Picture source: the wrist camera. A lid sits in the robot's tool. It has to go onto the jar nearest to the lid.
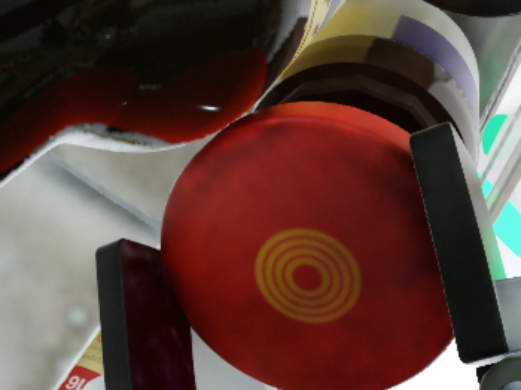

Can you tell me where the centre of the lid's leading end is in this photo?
[319, 251]

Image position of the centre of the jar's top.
[347, 186]

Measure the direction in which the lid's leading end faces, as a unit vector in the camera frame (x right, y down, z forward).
[0.19, -0.42, 0.89]

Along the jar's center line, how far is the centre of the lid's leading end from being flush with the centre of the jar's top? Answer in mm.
37.5 mm

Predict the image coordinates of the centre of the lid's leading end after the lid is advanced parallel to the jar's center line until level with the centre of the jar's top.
[354, 169]

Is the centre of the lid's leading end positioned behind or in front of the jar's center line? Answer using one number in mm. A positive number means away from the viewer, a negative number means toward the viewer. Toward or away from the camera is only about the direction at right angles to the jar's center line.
-5.6

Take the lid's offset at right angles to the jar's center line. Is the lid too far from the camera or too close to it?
Too close to the camera, by 5.6 mm.

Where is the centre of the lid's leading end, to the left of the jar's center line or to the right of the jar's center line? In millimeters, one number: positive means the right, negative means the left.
0.0

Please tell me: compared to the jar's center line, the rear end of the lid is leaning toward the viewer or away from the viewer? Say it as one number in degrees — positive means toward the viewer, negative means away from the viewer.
7

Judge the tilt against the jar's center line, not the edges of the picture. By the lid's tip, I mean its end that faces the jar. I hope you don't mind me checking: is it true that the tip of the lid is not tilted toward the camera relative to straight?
Yes
